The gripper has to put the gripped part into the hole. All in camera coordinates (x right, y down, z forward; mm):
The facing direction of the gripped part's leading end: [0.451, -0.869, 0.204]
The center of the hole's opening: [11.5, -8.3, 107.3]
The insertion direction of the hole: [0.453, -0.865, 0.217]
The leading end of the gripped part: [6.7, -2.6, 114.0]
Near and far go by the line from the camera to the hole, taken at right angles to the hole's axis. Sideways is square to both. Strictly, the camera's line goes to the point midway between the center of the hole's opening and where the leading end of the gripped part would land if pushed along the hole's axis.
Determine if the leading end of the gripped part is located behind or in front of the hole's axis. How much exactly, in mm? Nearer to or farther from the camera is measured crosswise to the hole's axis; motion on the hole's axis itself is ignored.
8.0 mm behind

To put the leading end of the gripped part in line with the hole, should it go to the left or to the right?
Right

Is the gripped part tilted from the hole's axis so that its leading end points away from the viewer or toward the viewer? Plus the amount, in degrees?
1 degree toward
